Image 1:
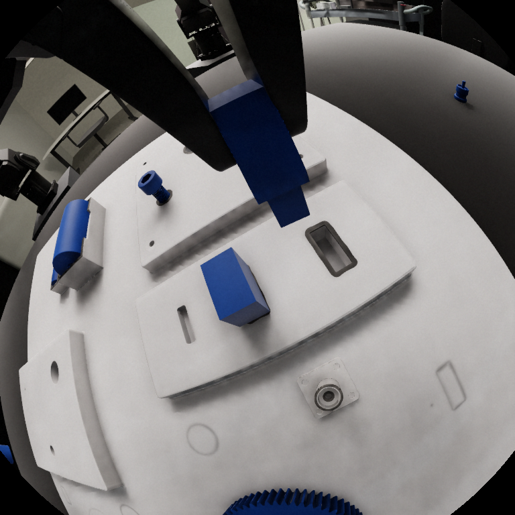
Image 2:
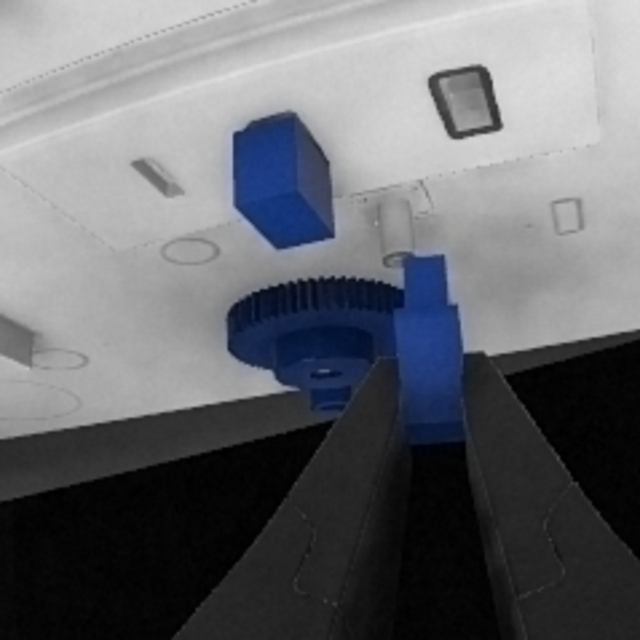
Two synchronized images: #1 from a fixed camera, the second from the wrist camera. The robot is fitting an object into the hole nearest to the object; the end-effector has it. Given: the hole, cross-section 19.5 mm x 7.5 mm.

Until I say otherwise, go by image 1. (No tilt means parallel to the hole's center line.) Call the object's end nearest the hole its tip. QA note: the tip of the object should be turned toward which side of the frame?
Left
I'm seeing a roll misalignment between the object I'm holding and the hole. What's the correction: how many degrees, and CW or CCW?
8.1° CCW
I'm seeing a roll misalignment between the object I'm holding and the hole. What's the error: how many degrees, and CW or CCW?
8.1° CW
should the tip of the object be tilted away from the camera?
yes
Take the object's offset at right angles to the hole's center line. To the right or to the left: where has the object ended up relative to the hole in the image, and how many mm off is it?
To the left, 11.3 mm
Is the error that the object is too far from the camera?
No
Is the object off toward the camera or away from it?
toward
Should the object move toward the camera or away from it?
away
